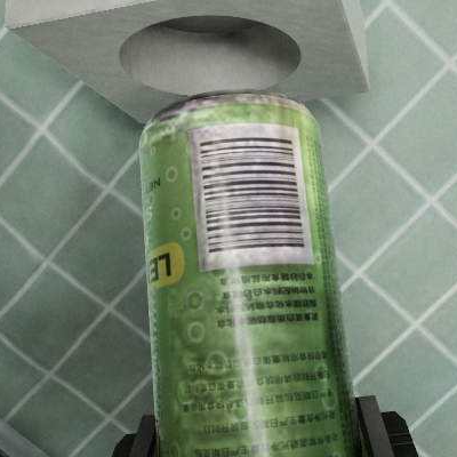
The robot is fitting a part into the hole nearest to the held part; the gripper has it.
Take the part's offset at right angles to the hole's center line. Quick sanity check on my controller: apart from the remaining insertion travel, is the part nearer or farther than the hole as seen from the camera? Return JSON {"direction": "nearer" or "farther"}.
{"direction": "nearer"}
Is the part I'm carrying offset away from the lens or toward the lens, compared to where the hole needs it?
It's offset toward the lens.
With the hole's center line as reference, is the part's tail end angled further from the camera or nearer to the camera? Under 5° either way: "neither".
neither
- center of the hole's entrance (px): [211, 61]
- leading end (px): [228, 124]
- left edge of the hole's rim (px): [120, 62]
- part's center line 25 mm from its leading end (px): [236, 200]
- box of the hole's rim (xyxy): [118, 15, 301, 96]
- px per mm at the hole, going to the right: 3.1
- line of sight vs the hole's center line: 65°
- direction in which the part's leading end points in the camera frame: [-0.10, -0.97, 0.23]
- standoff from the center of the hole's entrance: 23 mm
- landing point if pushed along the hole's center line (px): [226, 57]
